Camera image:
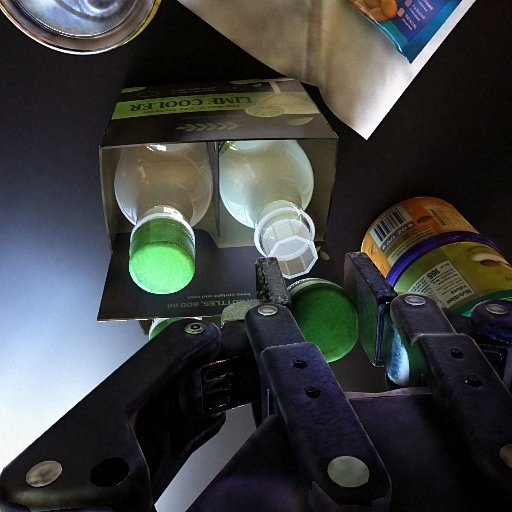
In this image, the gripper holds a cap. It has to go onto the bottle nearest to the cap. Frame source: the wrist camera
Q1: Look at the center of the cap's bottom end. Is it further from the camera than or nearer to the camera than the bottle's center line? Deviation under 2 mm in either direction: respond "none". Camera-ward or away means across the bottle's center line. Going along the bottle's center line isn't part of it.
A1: none
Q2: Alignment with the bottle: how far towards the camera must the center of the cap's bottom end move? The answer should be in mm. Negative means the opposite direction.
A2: -0.4
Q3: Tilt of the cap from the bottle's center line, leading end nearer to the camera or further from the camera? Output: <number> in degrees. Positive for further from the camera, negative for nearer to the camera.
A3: 32
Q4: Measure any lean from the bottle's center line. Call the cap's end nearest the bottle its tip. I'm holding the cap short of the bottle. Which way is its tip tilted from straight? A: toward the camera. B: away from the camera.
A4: B
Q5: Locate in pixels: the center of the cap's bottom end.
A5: (312, 315)
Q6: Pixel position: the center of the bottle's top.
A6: (292, 257)
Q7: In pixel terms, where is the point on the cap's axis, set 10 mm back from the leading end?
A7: (317, 320)
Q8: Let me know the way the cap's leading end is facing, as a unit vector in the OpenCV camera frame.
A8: [-0.07, -0.02, 1.00]
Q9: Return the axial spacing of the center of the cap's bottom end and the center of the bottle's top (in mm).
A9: 36.4
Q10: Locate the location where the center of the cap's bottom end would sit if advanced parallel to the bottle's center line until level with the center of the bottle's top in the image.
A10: (291, 257)
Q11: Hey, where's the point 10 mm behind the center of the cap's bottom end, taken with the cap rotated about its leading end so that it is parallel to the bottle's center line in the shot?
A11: (319, 335)
